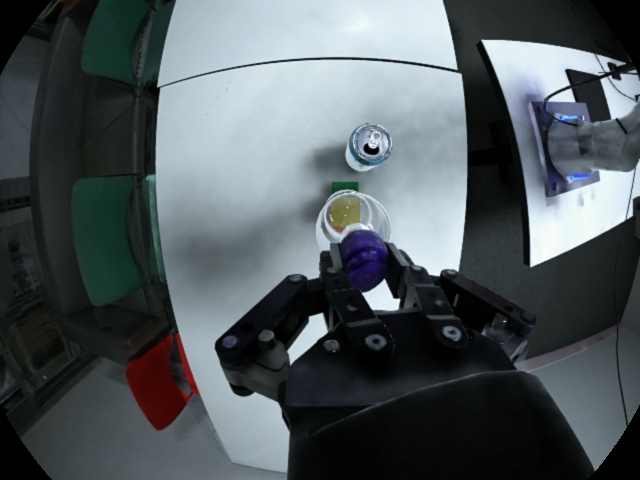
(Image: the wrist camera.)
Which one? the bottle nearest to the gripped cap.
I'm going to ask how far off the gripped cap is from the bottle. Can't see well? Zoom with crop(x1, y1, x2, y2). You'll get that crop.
crop(310, 200, 410, 300)
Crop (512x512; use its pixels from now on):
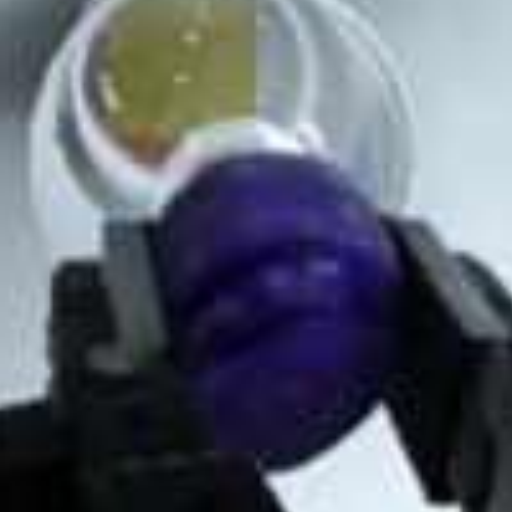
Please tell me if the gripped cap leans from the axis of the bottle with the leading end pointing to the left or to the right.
Left
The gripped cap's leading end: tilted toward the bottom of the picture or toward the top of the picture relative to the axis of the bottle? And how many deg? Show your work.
Leading end at (264,255)
20 mm back along its center line: (288,352)
If it were straight, that would be at (280,299)
The difference has a component of 56.7 px toward the bottom of the picture
At about 8.11 px/mm, that's 56.7 / 8.11 = 7.0 mm
Its rear end leans asin(7.0 / 20) = 20° that way, so its leading end points toward the top of the picture
=> 20° up
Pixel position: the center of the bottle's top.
(247,228)
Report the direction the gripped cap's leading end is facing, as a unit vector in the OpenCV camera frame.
[-0.01, -0.55, 0.84]
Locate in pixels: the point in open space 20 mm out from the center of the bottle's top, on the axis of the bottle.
(260,265)
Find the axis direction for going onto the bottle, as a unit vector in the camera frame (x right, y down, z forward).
[0.07, -0.22, 0.97]
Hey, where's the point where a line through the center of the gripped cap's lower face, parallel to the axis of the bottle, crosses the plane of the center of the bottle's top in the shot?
(254,227)
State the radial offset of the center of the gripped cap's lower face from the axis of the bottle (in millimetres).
1.0
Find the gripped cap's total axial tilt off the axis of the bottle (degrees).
21
